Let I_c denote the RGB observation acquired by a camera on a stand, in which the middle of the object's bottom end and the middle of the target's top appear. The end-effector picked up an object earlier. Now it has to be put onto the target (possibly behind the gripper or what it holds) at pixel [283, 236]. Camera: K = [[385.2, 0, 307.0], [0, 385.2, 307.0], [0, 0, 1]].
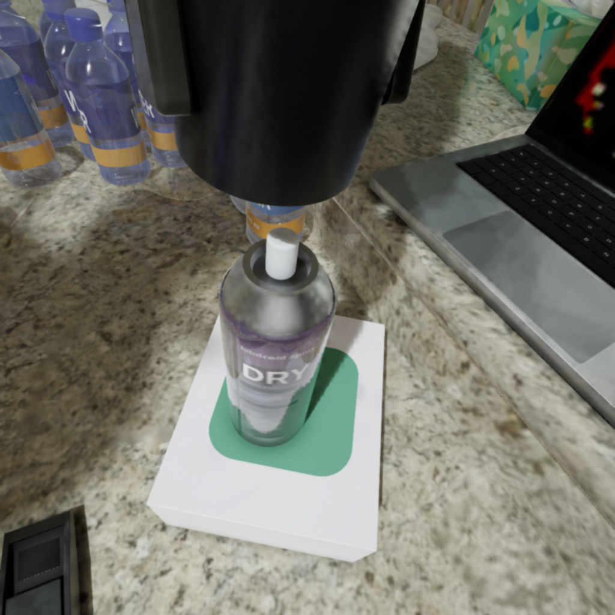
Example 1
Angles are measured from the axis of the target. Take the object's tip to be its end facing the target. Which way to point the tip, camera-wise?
Toward the camera.
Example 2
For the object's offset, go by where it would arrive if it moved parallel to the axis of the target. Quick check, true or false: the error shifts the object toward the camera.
True
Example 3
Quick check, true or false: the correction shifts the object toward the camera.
False
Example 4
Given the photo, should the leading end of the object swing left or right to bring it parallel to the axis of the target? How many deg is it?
right, 6 degrees
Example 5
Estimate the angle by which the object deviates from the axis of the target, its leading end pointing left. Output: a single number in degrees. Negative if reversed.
6
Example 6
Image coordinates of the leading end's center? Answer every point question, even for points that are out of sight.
(270, 144)
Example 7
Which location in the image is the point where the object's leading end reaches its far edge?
(274, 97)
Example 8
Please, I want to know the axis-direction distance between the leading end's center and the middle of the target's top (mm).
36.5 mm
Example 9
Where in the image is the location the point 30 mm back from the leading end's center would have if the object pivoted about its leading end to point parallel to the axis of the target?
(275, 17)
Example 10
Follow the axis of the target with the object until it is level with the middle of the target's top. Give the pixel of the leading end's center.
(266, 240)
